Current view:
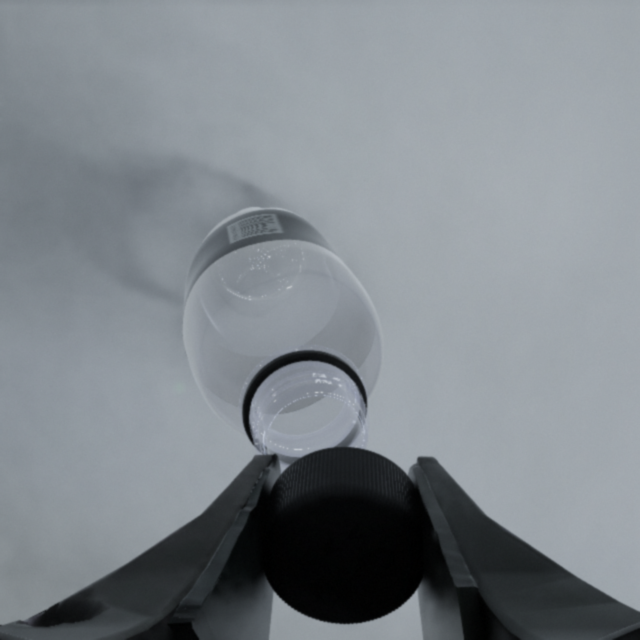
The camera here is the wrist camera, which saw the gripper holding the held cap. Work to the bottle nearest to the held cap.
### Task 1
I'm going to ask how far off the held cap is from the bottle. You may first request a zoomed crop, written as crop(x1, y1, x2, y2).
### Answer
crop(180, 290, 500, 610)
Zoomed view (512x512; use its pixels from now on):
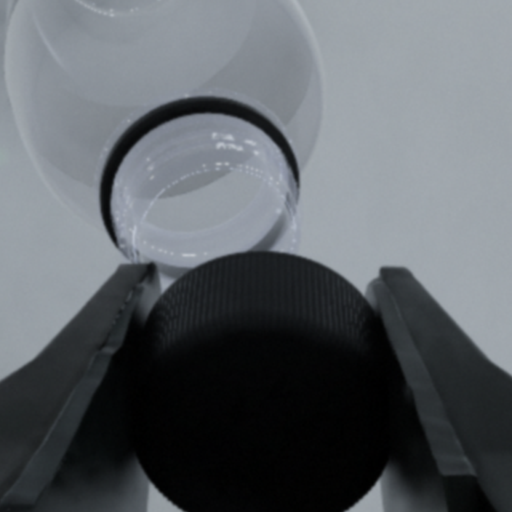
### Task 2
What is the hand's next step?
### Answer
Tilt the held cap's back end 11.5 degrees right and 3.3 degrees away from the camera, pivoting on its leading end. Move the held cap 0.30 cm towards the camera. Then slide it straight on.
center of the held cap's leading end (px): (262, 357)
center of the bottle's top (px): (216, 241)
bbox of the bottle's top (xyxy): [129, 162, 302, 316]
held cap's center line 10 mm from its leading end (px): (262, 411)
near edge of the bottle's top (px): (192, 166)
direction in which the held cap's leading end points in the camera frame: [0.04, -0.35, 0.94]
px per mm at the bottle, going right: 7.1
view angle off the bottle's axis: 31.7 degrees
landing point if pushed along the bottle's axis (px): (229, 256)
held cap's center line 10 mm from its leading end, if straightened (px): (280, 410)
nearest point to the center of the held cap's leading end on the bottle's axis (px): (248, 340)
